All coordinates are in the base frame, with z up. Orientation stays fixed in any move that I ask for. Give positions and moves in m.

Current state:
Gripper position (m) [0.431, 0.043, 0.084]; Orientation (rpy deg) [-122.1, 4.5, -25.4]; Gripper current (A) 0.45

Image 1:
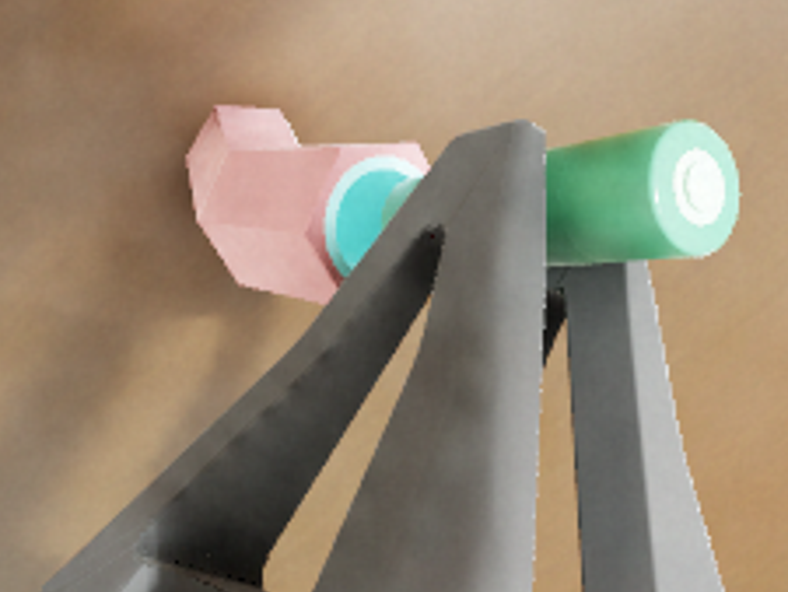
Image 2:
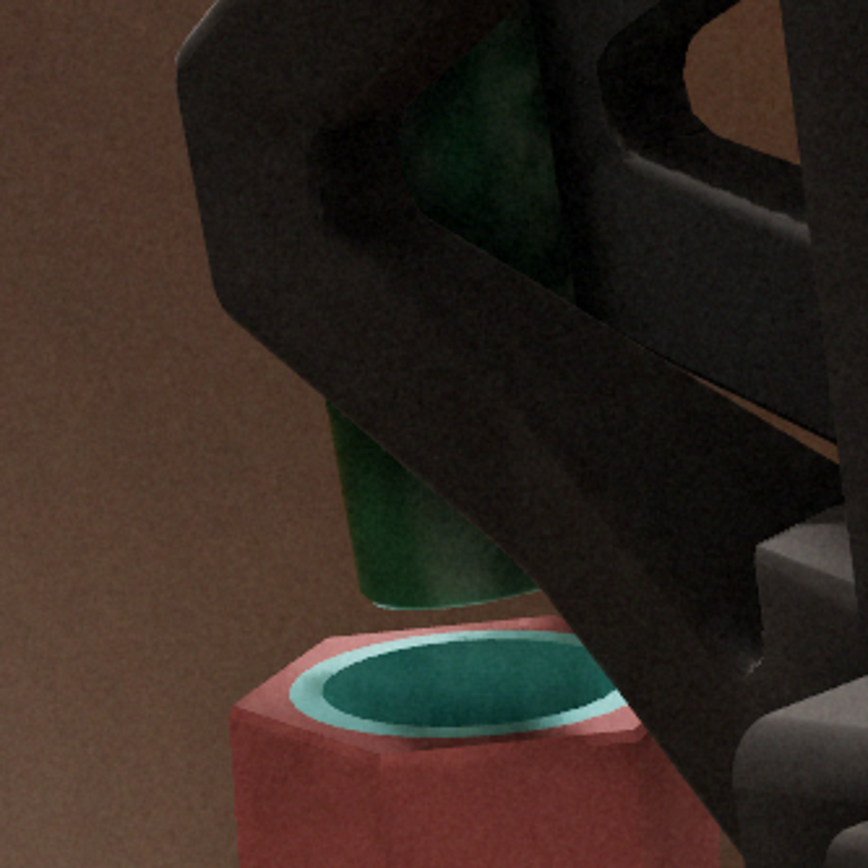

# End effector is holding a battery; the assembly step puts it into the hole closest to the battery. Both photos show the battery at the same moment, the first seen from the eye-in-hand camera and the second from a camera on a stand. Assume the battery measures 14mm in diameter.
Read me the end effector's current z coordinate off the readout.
0.084
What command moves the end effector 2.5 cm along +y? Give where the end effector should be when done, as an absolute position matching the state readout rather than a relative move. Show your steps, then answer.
Now at [0.431, 0.043, 0.084]
Move by [0.000, 0.025, 0.000]
x: 0.431 + 0.000 = 0.431
y: 0.043 + 0.025 = 0.068
z: 0.084 + 0.000 = 0.084
=> [0.431, 0.068, 0.084]
